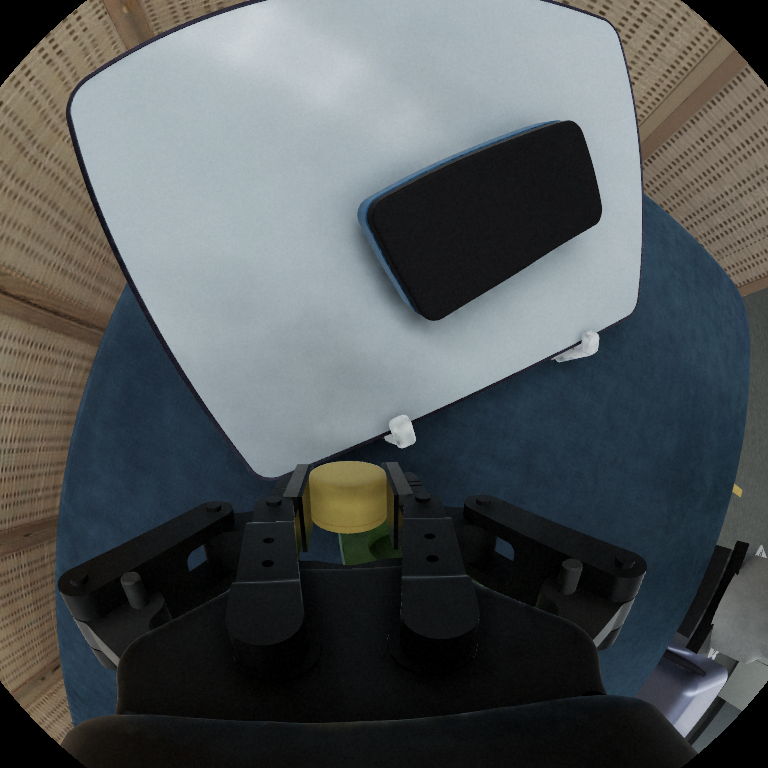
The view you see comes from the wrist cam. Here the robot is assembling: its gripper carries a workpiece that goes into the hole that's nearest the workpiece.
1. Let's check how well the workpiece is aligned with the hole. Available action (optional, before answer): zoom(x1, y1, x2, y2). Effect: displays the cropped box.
zoom(210, 430, 480, 700)
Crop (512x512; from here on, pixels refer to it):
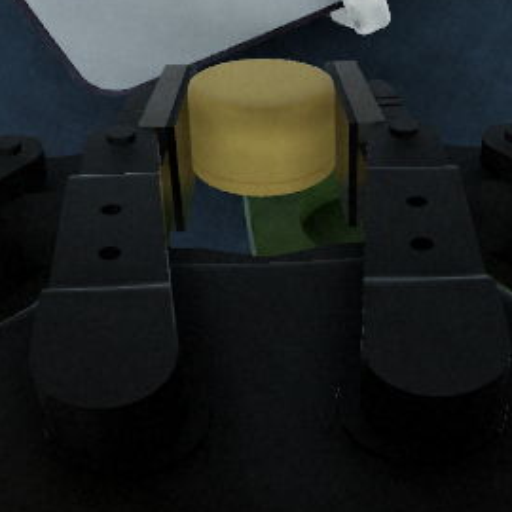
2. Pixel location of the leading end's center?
(263, 160)
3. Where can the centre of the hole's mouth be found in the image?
(366, 210)
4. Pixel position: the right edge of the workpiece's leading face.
(336, 161)
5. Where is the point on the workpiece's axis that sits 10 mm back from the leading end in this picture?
(262, 118)
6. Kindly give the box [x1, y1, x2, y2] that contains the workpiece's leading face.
[192, 130, 335, 197]
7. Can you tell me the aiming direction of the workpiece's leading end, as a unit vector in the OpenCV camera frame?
[0.00, 0.99, 0.10]
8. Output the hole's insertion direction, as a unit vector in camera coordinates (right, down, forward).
[-0.02, 0.94, 0.33]
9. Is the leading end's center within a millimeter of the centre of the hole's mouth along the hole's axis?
no
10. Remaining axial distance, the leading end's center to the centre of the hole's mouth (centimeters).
2.5 cm
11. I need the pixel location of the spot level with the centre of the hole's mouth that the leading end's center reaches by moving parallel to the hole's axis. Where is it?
(268, 236)
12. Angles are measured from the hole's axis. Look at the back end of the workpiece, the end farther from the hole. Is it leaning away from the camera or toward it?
Away
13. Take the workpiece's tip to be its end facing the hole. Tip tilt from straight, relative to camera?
13.6° toward the camera.
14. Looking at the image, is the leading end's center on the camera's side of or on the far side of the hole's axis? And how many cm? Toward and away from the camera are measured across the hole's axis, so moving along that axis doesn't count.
0.9 cm to the camera's side
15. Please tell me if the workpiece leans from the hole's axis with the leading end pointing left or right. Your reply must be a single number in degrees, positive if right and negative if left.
0.7
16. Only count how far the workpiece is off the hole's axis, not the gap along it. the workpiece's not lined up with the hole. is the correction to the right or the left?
to the right
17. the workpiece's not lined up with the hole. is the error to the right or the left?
to the left
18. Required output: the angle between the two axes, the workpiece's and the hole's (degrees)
13.7
